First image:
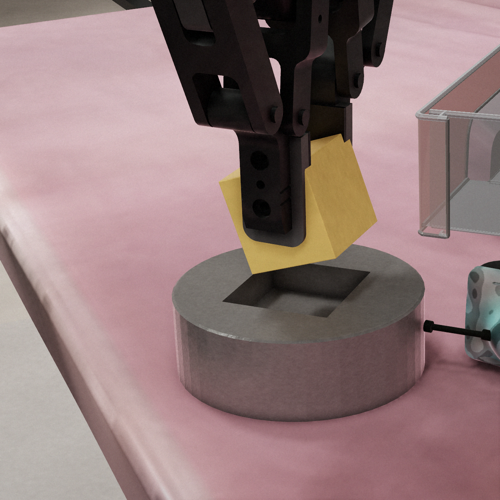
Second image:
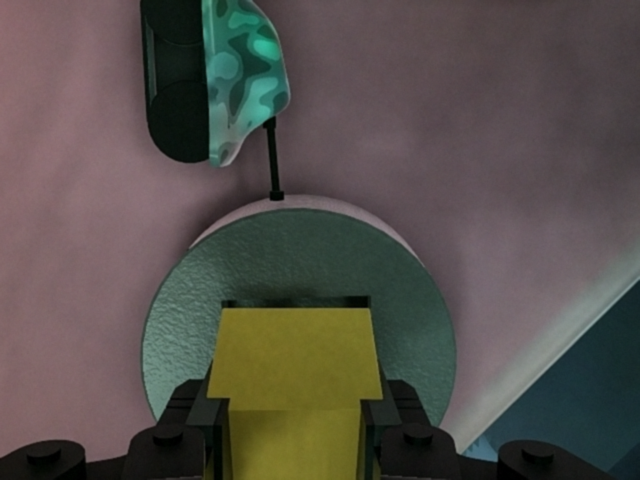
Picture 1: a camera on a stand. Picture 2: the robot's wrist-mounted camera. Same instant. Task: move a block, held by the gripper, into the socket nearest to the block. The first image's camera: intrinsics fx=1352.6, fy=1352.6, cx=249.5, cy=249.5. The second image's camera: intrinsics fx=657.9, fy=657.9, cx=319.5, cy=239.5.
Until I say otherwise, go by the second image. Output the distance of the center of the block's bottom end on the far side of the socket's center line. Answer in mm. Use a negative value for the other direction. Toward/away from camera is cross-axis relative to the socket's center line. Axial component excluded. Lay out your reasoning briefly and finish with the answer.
The second image: leading end at (296, 361), socket at (298, 365)
The first image: leading end at (315, 247), socket at (297, 286)
Let g be the gap along the axis, d the offset away from the second image's camera, and s the offset to the right in the second image
s ≈ -0.7 mm
In the second image it looks -0.9 mm out along the axis: 0.37 g + 0.93 d = -0.9
In the first image it looks 12.7 mm out along the axis: 0.92 g + 0.2 d - 0.35 s = 12.7
Solving: g = 15.1 mm, d = -7.0 mm
So: -7.0
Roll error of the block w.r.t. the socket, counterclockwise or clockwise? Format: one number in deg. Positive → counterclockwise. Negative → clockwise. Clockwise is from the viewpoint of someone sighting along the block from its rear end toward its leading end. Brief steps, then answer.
Across its leading end, its midline runs from (226, 361) to (366, 361)
Matched to the socket, that would run from (226, 364) to (366, 359)
So it's rolled about 2° clockwise
So: -2
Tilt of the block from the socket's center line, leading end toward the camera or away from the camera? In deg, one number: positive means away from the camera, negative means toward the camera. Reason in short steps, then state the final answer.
If it were straight, the block would be seen about 22° from end-on
It's seen about 40° from end-on
Its rear end leans 40 - 22 = 18° away from the camera, so its leading end points toward the camera
So: -18
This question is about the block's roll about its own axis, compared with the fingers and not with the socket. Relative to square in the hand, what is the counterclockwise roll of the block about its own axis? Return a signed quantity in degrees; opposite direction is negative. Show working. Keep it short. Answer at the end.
Across its leading end, its midline runs from (226, 361) to (366, 361)
Square in the fingers, that would run from (226, 361) to (366, 361)
So it's rolled about 0°
So: 0
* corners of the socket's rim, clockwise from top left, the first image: (221, 301), (271, 258), (370, 271), (326, 317)
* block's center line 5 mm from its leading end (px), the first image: (310, 233)
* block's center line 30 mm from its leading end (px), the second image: (295, 457)
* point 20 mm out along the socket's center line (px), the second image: (297, 396)
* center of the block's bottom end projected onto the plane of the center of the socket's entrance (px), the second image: (297, 340)
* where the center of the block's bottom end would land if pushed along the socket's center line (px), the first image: (316, 289)
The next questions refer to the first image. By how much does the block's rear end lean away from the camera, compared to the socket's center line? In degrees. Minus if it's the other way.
8
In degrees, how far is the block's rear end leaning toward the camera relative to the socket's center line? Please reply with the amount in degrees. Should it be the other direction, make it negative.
-8
